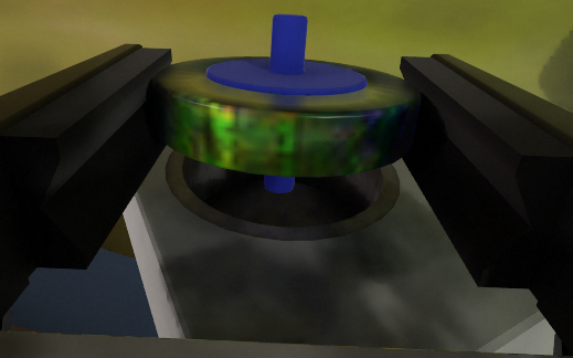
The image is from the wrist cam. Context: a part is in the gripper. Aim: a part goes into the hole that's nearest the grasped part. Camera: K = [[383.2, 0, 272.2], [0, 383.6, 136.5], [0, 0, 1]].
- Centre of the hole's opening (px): (282, 163)
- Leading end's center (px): (278, 187)
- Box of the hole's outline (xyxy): [182, 123, 383, 227]
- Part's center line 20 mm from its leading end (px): (283, 114)
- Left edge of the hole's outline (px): (185, 155)
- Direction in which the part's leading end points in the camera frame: [-0.05, 0.94, 0.34]
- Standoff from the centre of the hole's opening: 3.9 mm
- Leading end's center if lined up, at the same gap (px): (283, 152)
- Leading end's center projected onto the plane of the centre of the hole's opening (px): (277, 199)

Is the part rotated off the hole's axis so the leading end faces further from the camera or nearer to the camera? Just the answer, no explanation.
Nearer

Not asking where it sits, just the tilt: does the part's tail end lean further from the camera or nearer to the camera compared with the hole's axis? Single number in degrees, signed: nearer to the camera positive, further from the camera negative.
-6

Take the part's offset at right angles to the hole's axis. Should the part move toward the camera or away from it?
away

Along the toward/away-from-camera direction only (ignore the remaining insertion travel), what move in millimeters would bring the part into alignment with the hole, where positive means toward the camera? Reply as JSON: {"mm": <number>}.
{"mm": -19.6}

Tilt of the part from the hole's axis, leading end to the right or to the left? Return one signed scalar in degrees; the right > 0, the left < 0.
+1

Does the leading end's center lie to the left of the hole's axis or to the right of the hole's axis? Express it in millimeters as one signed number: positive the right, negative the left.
-0.6
